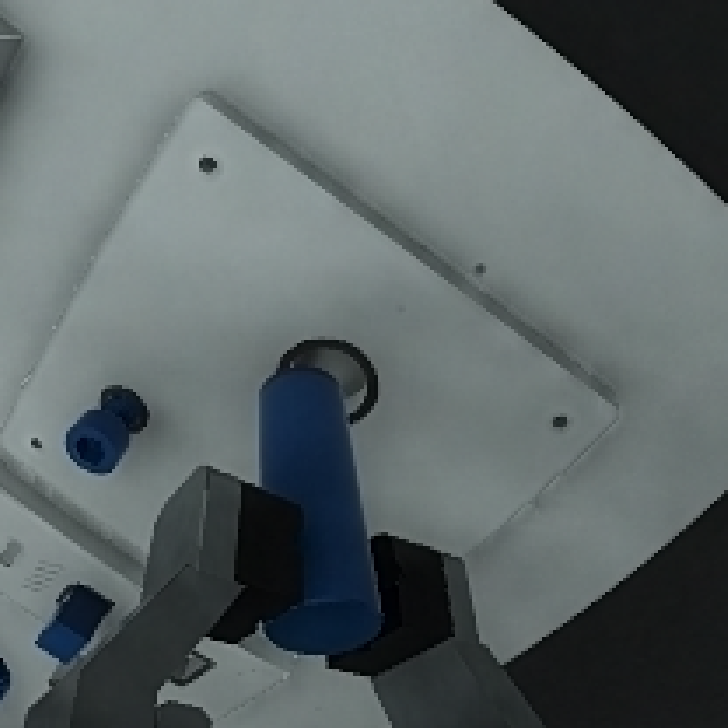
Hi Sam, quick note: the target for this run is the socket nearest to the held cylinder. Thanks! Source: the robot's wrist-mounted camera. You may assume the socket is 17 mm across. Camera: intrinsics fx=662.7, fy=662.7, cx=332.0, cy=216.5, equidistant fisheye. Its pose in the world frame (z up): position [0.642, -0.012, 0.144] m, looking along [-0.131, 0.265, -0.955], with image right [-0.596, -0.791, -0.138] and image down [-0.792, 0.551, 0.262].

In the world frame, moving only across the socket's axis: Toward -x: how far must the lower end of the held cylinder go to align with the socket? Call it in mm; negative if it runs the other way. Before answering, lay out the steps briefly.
Move to the right ≈ 4.0 mm, along [-0.80, -0.60, 0.00]
Move away from the viewer ≈ 4.0 mm, along [-0.60, 0.80, 0.00]
x: 4.0 × -0.8 + 4.0 × -0.6 = -5.6 mm
=> +5.6

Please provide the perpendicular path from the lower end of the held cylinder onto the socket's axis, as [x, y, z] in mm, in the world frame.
[-5.6, 0.8, 0.0]

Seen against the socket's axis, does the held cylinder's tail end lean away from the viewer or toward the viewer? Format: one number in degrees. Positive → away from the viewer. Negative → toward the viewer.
+6

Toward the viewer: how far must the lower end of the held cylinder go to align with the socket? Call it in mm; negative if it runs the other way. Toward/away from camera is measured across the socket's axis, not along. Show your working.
Leading end at (301, 397), socket at (326, 384)
Gap along the axis ≈ 14.1 mm
Pushed straight in, it lands at (313, 362)
Its miss has a component of 16.4 px toward the viewer
Scale that way ≈ 4.13 px/mm
Offset = 16.4 / 4.13 = 4.0 mm
=> -4.0

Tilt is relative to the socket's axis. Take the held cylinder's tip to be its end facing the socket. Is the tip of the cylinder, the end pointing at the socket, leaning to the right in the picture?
No

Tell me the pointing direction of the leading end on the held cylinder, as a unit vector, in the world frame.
[0.27, 0.07, -0.96]
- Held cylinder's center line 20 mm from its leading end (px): (307, 475)
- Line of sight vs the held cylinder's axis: 41 degrees
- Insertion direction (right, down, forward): [0.14, -0.26, 0.96]
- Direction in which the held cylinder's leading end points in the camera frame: [-0.09, -0.43, 0.90]
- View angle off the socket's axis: 31 degrees
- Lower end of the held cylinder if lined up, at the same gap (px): (315, 420)
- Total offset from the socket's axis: 5.6 mm
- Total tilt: 16 degrees
